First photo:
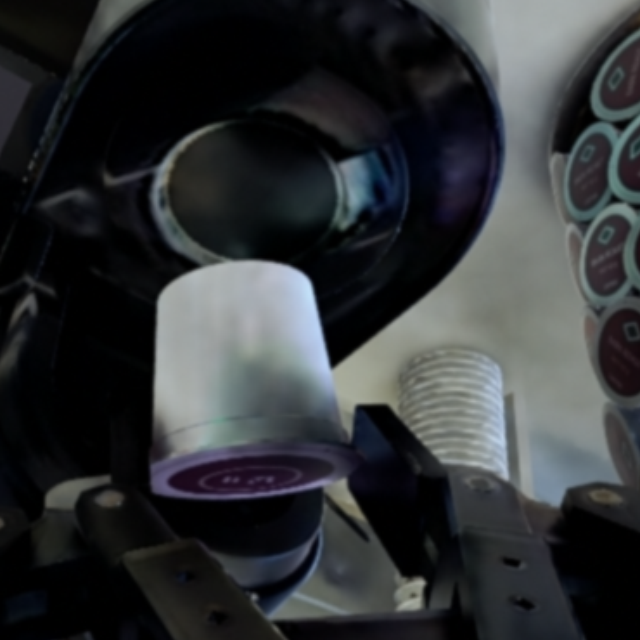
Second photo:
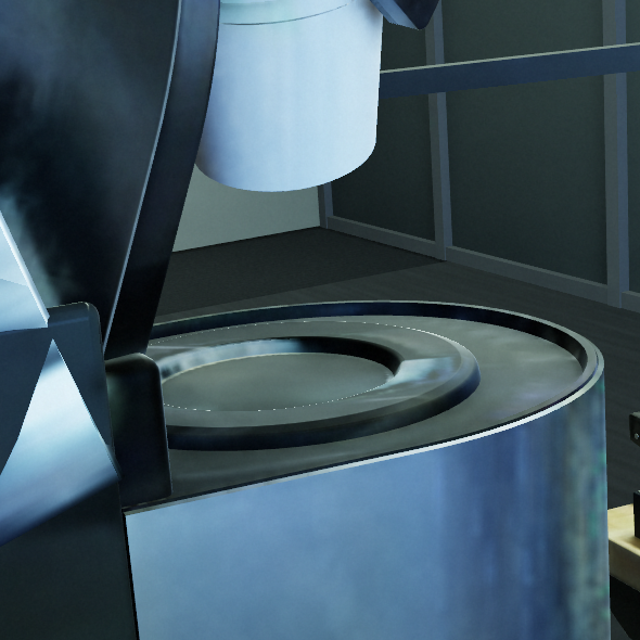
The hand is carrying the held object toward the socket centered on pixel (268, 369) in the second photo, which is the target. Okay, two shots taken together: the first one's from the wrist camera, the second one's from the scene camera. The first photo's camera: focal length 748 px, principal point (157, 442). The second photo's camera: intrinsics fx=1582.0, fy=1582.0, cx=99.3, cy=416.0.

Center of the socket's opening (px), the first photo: (249, 207)
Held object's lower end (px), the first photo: (233, 297)
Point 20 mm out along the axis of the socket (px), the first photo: (240, 256)
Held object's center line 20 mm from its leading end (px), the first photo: (241, 375)
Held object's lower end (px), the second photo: (283, 148)
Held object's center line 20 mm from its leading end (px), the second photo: (276, 57)
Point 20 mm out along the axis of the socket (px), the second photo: (260, 274)
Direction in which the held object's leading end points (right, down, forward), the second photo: [0.14, 0.78, 0.61]
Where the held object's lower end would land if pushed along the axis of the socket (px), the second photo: (299, 357)
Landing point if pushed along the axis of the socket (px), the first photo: (254, 178)
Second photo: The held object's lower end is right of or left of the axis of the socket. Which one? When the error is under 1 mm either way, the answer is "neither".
Right
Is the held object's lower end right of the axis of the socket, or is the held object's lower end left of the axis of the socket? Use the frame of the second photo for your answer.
Right
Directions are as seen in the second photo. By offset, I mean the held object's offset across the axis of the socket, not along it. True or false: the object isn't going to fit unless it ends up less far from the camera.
True
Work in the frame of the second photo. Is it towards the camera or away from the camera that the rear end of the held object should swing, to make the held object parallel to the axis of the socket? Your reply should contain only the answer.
Away
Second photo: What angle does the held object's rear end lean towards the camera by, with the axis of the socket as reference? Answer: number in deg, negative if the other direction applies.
21
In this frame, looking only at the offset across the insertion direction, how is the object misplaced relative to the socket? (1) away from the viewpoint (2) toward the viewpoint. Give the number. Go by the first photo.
2
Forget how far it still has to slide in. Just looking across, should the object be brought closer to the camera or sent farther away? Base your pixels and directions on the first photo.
farther away
